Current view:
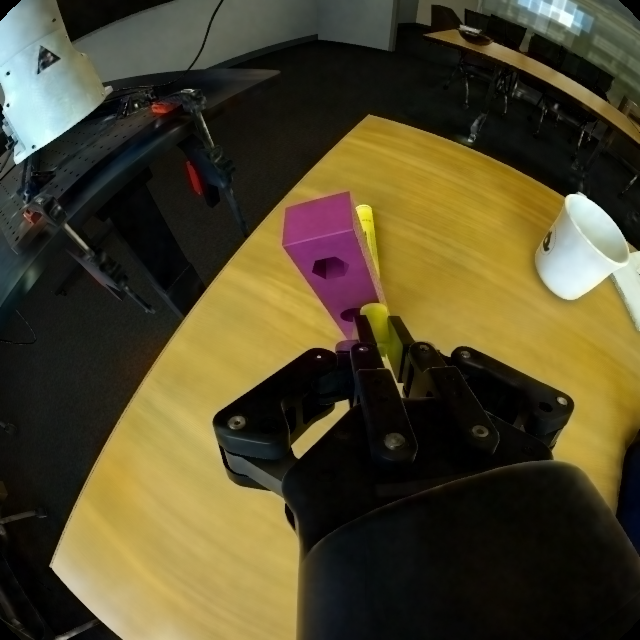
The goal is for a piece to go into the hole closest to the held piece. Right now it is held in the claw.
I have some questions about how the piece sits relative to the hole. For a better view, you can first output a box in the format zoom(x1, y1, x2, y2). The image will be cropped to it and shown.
zoom(320, 260, 430, 370)
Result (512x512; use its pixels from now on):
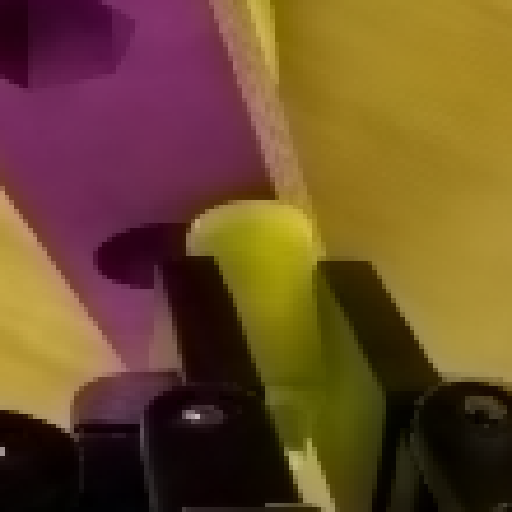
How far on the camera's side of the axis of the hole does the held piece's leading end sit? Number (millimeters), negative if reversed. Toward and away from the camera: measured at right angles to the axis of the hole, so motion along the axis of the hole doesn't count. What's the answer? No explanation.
8
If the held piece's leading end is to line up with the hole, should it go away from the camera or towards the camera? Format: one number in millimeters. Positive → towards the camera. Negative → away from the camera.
-8
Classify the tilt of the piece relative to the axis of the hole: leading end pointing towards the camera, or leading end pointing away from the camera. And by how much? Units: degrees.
away, 3 degrees
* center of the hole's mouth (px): [165, 257]
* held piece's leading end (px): [248, 232]
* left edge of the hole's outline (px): [93, 263]
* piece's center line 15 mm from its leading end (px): [258, 336]
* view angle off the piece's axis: 59 degrees
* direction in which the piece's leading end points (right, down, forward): [0.01, -0.87, 0.49]
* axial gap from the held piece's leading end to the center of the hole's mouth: 1 mm
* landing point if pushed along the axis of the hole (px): [247, 224]
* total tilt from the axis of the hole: 3 degrees
